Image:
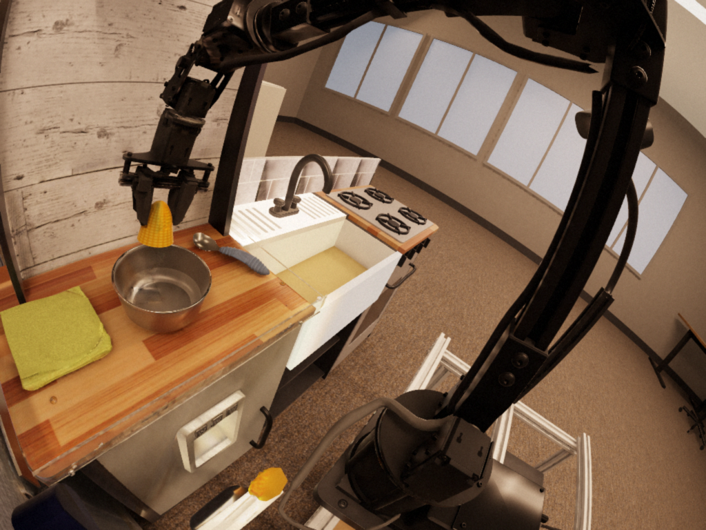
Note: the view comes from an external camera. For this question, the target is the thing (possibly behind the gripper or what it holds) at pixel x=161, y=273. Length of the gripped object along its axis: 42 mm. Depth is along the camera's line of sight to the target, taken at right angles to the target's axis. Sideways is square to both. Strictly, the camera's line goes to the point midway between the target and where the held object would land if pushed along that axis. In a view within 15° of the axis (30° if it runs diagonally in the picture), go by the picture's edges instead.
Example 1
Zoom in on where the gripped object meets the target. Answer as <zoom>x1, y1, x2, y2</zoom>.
<zoom>70, 190, 250, 370</zoom>
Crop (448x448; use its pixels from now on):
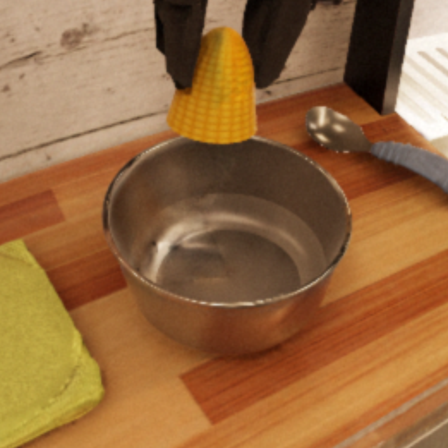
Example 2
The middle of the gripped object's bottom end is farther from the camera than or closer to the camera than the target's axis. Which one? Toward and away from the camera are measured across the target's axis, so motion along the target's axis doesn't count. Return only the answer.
Farther
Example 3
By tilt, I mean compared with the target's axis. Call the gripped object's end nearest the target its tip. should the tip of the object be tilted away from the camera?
yes
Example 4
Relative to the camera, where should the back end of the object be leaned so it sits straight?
Toward the camera
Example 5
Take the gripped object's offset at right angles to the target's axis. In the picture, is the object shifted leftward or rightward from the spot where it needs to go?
It's shifted leftward.
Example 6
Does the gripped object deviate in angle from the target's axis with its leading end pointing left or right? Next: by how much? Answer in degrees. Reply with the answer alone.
Left, 6°
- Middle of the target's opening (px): [226, 207]
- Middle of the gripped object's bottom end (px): [211, 123]
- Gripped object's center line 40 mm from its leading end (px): [225, 31]
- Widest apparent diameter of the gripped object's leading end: 91 px
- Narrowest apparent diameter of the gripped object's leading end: 38 px
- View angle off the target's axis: 50°
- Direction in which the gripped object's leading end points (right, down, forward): [-0.35, 0.89, 0.31]
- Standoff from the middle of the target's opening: 37.3 mm
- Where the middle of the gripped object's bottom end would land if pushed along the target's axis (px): [211, 193]
